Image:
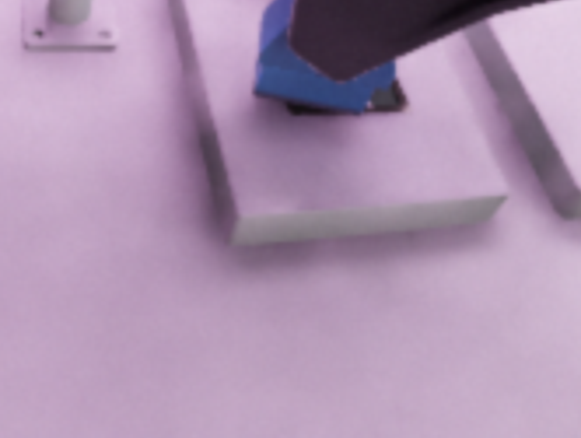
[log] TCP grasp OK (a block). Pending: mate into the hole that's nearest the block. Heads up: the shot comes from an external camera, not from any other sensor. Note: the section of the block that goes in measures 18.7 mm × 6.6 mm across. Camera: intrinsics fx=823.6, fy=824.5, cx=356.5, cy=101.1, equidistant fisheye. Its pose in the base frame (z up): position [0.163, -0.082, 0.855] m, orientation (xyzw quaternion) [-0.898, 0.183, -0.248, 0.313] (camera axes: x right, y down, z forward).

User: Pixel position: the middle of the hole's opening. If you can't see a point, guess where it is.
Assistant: [343, 88]
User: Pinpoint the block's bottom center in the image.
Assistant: [307, 91]
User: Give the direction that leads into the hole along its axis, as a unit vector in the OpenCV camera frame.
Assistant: [-0.33, 0.65, 0.68]
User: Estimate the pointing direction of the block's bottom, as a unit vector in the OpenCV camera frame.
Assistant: [-0.33, 0.64, 0.69]
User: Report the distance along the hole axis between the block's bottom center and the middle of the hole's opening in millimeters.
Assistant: 3.0 mm
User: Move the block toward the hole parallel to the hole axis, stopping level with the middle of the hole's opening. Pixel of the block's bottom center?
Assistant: [302, 103]
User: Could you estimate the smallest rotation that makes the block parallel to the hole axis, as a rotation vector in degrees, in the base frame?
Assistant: [-1, 1, 0]
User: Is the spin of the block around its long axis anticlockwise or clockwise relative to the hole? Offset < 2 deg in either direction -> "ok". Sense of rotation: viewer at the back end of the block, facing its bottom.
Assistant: Clockwise
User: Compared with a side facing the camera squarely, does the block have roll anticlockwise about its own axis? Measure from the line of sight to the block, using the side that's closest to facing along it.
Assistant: Yes
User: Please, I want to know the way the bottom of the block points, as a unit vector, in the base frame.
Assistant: [0.01, 0.01, -1.00]
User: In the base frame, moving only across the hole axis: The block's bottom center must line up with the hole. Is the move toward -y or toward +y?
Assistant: +y
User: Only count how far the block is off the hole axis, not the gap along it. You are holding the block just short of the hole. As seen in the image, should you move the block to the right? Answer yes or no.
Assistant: Yes
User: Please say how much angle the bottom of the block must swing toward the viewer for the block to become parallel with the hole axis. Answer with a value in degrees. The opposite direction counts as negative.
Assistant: 1
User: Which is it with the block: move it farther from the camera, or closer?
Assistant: Move it farther from the camera, 7.6 mm.
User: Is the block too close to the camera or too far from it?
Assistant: Too close
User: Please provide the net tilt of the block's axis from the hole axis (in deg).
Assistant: 1 deg
